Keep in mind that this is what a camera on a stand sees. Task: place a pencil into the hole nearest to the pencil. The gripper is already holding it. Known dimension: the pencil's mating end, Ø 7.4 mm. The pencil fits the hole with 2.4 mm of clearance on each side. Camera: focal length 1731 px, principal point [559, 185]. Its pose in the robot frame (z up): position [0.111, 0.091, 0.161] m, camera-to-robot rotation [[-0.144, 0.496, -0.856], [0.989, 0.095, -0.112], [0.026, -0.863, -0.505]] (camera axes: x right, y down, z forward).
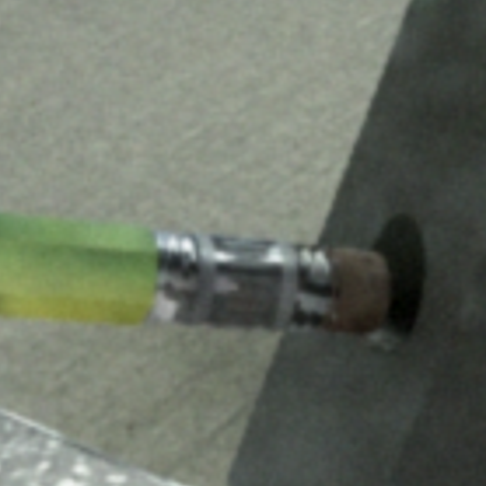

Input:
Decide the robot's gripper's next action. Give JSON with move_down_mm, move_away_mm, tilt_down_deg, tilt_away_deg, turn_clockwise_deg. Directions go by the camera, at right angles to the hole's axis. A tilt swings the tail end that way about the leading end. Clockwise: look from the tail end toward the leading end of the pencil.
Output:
{"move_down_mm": -0.8, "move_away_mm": 1.5, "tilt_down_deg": -4, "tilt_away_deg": -1, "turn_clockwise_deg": 0}
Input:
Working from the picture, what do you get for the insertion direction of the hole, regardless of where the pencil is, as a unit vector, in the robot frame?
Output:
[-0.46, 0.80, -0.38]
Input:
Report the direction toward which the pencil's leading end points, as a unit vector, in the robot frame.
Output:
[-0.49, 0.82, -0.31]
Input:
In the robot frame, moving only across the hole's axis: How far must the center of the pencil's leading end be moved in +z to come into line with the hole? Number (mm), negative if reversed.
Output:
0.0
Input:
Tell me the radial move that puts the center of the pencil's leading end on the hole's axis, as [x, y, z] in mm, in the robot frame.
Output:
[-1.5, -0.8, 0.0]
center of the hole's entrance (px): [391, 285]
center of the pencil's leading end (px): [376, 293]
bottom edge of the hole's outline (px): [379, 358]
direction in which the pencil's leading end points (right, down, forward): [0.87, 0.10, 0.48]
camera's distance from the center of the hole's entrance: 14.6 cm
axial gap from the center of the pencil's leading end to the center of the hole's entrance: 1.9 mm
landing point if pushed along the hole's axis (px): [397, 297]
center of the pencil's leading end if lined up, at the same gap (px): [371, 282]
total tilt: 4.6°
